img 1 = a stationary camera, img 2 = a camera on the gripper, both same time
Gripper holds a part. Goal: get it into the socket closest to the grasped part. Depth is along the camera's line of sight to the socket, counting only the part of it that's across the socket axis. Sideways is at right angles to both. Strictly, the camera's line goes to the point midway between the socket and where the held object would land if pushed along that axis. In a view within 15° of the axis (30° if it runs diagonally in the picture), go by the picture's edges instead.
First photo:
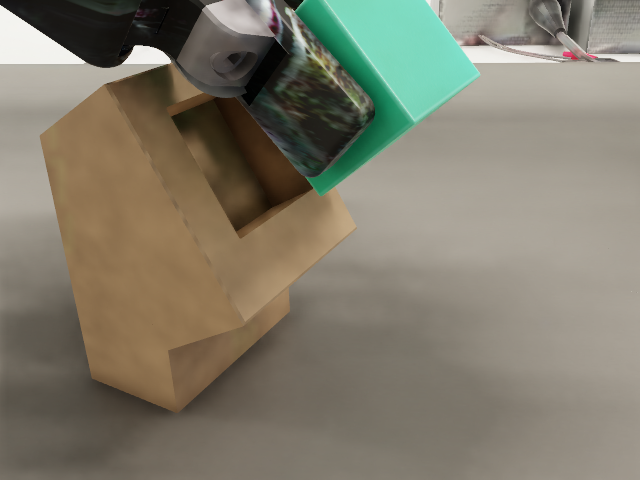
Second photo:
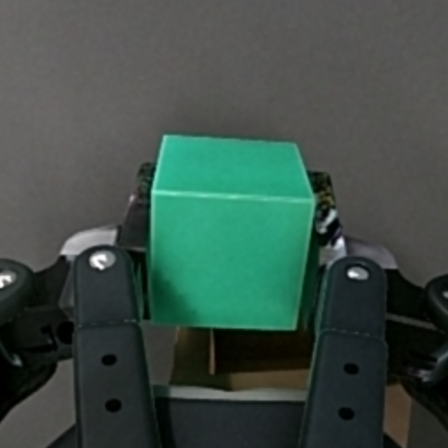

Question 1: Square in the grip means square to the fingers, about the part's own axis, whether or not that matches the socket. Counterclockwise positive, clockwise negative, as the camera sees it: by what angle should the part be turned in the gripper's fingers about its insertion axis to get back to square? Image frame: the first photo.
-2°
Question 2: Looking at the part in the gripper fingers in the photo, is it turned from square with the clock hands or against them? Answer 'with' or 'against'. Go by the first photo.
against
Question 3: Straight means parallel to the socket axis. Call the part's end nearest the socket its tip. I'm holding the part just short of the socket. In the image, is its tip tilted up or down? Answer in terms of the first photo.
Down
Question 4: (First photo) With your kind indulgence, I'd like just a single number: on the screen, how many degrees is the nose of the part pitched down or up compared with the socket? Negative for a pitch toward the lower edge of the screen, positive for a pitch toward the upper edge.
-11°
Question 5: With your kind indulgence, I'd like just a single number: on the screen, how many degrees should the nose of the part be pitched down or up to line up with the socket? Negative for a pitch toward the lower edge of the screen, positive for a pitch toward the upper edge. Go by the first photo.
+11°
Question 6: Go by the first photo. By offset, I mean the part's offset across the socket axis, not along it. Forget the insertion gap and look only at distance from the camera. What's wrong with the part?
Too far from the camera.
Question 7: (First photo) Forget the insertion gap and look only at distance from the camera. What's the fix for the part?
Move it toward the camera.
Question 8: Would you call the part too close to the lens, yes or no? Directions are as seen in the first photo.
No
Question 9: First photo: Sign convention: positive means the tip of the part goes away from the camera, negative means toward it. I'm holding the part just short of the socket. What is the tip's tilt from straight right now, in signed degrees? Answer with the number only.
6
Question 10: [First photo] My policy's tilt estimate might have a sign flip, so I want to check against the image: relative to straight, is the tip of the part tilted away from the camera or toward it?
The tip is tilted away from the camera.
